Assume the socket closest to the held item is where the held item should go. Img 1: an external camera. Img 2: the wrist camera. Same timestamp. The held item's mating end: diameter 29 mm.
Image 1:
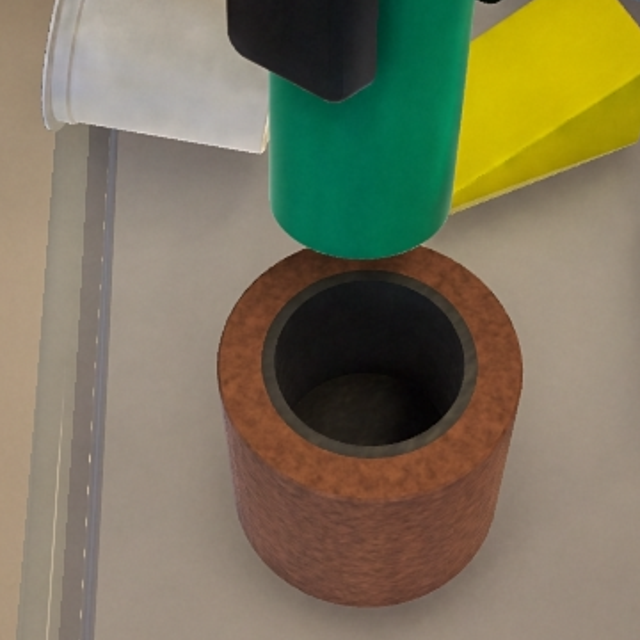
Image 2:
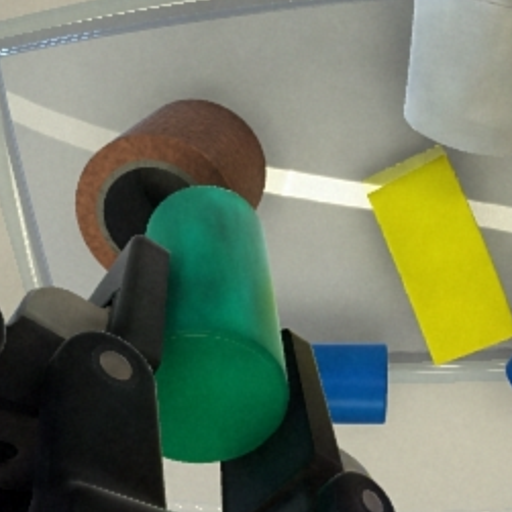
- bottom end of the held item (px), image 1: (360, 202)
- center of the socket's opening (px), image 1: (368, 360)
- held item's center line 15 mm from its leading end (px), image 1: (363, 125)
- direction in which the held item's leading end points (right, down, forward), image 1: [0.02, 0.75, 0.66]
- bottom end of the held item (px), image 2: (205, 239)
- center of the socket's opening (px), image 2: (154, 219)
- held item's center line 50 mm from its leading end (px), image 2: (204, 364)
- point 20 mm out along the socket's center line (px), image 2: (128, 250)
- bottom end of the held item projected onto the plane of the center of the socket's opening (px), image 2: (220, 213)
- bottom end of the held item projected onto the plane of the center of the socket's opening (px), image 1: (358, 260)
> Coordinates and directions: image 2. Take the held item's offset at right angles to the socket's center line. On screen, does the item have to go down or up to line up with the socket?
Down
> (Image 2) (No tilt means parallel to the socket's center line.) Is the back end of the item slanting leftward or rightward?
It slants rightward.
